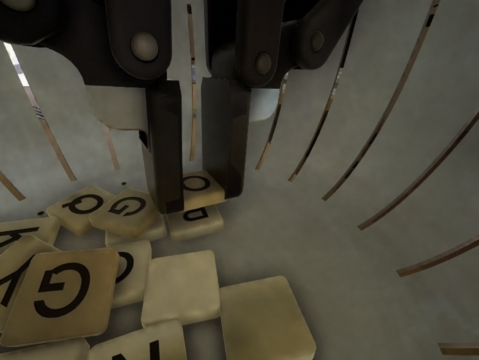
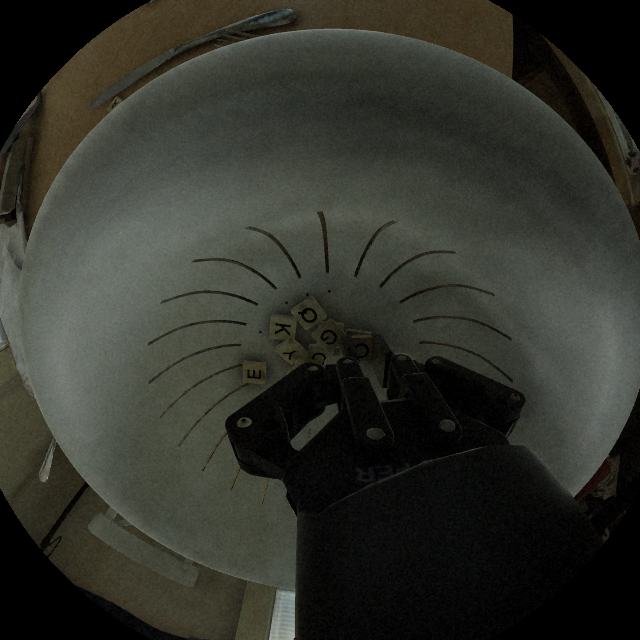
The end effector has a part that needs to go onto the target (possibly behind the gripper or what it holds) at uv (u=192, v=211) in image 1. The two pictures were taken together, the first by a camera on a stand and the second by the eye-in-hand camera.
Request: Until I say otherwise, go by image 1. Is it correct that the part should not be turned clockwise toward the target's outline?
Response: No
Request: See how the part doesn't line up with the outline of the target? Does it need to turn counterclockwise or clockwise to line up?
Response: clockwise
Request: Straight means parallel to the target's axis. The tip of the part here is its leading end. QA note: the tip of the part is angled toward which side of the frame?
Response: Left
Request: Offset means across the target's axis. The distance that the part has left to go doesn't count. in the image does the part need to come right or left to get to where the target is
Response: left
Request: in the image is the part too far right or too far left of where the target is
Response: too far right
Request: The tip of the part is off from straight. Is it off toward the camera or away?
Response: toward
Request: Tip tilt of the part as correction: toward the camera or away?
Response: As correction, the tip should be tilted 3° away from the camera.
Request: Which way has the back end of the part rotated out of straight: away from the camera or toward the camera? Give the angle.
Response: Away from the camera, 3°
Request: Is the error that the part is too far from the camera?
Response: Yes
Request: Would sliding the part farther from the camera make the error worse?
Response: Yes
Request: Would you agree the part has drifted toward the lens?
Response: No
